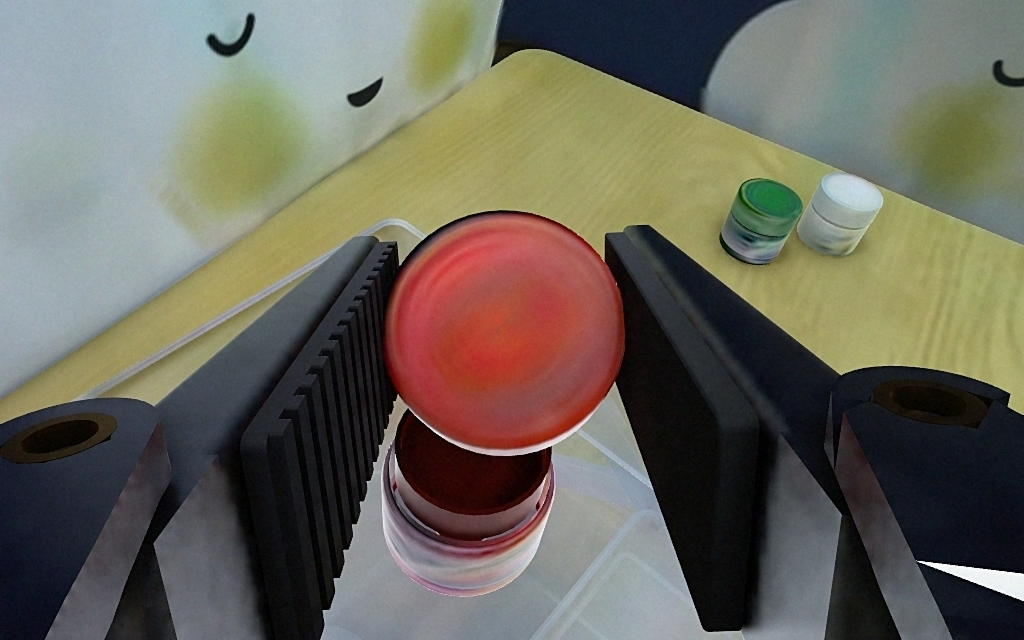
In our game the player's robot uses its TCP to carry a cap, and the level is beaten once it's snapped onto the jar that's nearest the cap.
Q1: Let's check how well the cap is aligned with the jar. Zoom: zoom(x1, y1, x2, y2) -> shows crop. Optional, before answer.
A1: zoom(270, 210, 660, 600)
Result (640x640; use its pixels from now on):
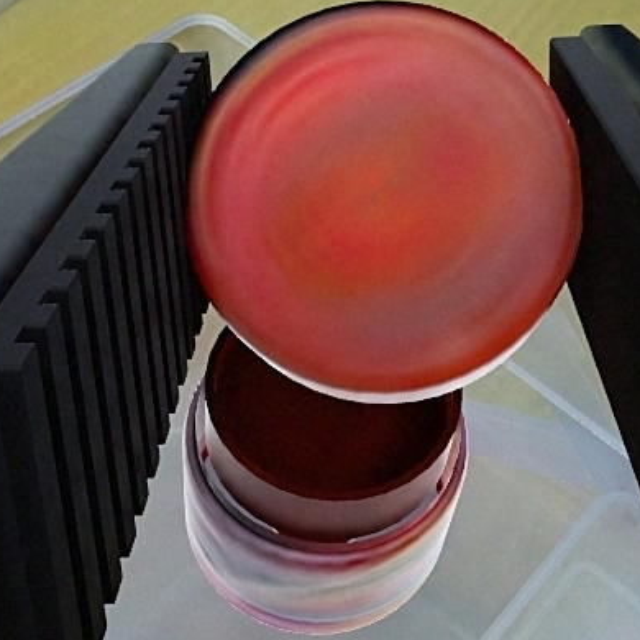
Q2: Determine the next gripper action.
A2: Tilt the cap's back end 3.7° to the right and 29.6° away from the viewer, pivoting on its lower end. Shift the cap 2.4 mm to the left. Then slide it straight on.
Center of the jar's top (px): x=335, y=381
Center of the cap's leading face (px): x=385, y=216
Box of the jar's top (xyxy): [204, 278, 462, 501]
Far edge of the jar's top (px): x=351, y=279
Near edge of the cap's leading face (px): x=363, y=402
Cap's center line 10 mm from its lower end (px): x=382, y=192
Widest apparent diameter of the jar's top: 259 px
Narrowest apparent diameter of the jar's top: 222 px
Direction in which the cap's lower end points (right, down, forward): [0.01, 0.23, 0.97]
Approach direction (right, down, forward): [-0.12, 0.67, 0.74]
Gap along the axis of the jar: 27.7 mm
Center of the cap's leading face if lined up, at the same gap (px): x=358, y=217
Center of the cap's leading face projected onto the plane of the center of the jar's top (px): x=357, y=380
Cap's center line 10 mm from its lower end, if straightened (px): x=398, y=140
